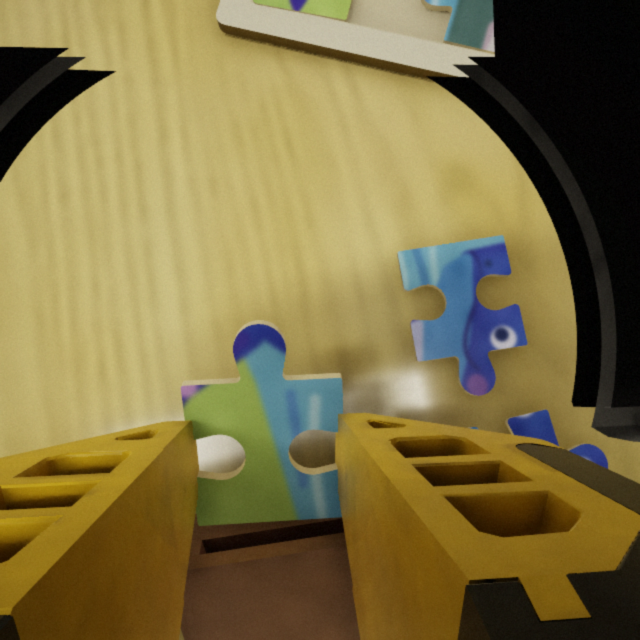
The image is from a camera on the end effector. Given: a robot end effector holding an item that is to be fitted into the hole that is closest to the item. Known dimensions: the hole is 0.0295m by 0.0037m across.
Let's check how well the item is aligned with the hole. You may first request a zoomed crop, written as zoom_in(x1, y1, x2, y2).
zoom_in(130, 240, 450, 560)
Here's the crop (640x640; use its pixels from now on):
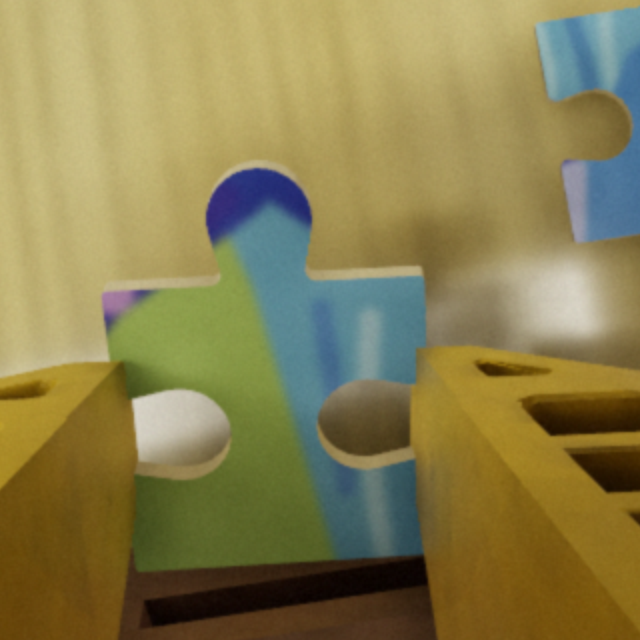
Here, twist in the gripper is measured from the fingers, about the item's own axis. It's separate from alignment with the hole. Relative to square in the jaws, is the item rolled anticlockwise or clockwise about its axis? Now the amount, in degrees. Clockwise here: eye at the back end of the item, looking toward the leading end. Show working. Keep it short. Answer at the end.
Across its leading end, its midline runs from [137, 564] to [428, 547]
Square in the fingers, that would run from [137, 567] to [428, 544]
So it's rolled about 2° clockwise
=> 2° clockwise
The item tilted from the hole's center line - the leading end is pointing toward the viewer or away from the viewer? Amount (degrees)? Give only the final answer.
3° toward
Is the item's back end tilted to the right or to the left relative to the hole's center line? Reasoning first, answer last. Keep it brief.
Leading end at [284, 555]
30 mm back along its center line: [263, 270]
If it were straight, that would be at [220, 285]
The difference has a component of 45.7 px to the right
At about 11.77 px/mm, that's 45.7 / 11.77 = 3.9 mm
Its back end leans asin(3.9 / 30) = 7° that way, so its leading end points to the left
=> right
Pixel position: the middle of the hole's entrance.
[289, 591]
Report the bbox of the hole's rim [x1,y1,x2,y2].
[138, 555, 440, 629]
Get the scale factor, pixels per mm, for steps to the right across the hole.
10.4
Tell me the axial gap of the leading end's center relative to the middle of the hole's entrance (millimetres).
5.0
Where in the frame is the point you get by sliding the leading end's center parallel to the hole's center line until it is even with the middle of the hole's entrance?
[293, 594]
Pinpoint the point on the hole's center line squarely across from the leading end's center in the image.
[280, 552]
